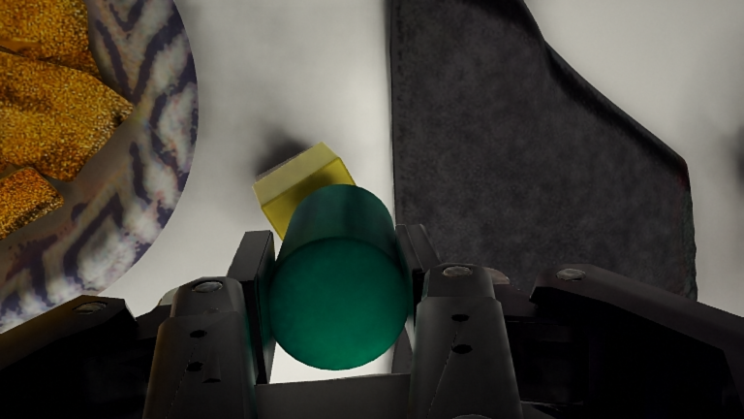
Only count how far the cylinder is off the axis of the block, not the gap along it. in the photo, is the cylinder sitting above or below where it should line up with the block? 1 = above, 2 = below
1

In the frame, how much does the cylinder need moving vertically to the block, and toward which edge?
1.7 mm, toward the bottom edge

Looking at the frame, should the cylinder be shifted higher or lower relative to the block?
Lower

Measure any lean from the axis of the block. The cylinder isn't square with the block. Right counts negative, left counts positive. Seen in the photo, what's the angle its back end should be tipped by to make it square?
-14°

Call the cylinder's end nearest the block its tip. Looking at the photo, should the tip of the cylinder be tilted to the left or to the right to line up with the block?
To the left.

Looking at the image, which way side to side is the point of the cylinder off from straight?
Right
